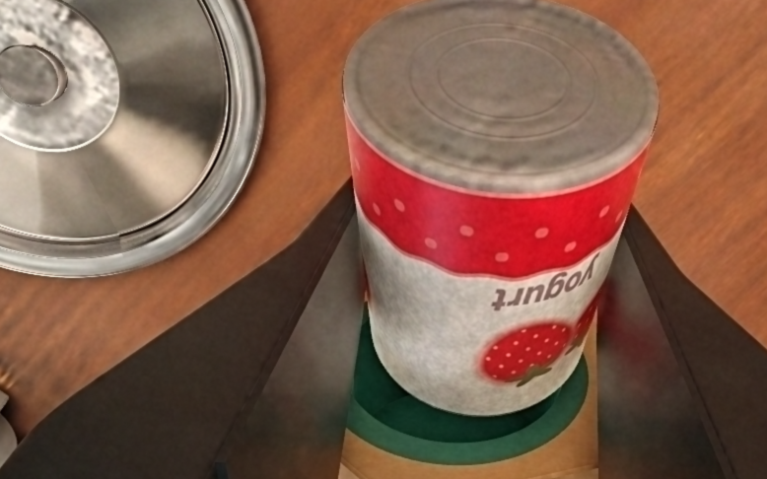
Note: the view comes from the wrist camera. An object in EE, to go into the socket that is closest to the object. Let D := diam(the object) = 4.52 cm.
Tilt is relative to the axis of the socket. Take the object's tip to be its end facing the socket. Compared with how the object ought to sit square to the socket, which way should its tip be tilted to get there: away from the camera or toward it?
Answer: Toward it
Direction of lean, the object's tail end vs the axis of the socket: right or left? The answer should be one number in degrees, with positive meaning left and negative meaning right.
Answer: 0
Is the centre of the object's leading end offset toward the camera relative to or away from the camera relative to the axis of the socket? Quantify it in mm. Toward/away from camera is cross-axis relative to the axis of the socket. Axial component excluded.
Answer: toward, 0.1 mm
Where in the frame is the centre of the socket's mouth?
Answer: (454, 360)
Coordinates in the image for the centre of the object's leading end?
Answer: (478, 324)
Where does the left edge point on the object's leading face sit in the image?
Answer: (373, 316)
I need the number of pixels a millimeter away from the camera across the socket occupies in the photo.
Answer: 3.0
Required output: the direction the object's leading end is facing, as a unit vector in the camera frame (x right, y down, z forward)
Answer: [-0.07, 0.59, 0.80]
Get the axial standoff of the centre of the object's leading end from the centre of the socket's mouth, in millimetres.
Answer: 10.8 mm
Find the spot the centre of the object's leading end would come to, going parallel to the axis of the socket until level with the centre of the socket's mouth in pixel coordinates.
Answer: (475, 362)
